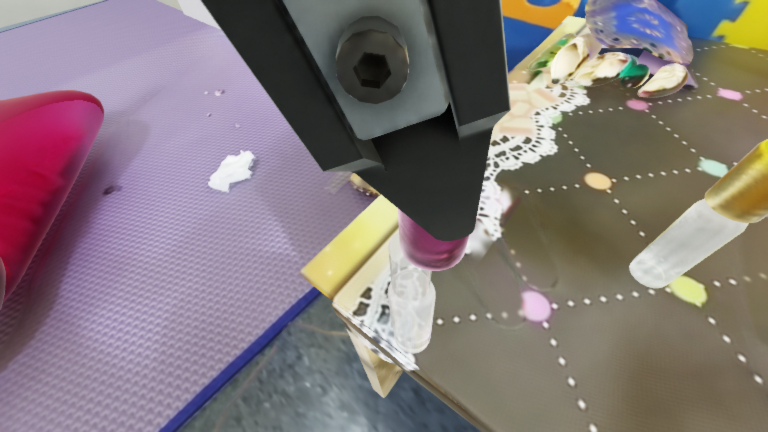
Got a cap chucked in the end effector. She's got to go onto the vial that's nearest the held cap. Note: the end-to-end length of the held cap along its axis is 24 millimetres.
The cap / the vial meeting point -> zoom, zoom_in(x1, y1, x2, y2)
zoom_in(360, 140, 530, 310)
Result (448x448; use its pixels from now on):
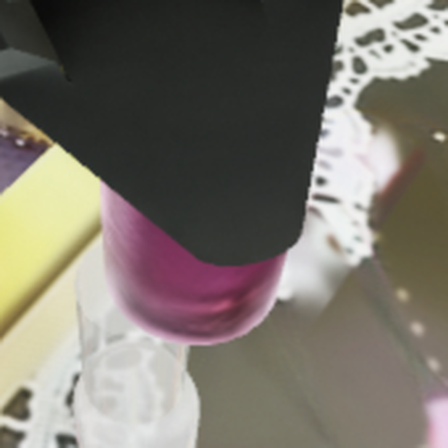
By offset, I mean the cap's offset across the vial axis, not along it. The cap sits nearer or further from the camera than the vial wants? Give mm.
Nearer, 1 mm.
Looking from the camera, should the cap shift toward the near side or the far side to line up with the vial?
Far side
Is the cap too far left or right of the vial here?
right
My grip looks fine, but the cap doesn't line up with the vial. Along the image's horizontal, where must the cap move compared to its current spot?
To the left of it.
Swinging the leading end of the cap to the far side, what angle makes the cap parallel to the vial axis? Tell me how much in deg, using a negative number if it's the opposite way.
2
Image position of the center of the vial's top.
(134, 283)
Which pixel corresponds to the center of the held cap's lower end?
(190, 269)
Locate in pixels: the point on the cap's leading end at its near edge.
(187, 345)
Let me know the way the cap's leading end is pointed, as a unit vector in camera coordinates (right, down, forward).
[0.06, 0.65, 0.76]
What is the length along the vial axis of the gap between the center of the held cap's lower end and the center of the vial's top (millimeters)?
4
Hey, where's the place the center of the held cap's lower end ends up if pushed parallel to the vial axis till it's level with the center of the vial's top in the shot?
(187, 294)
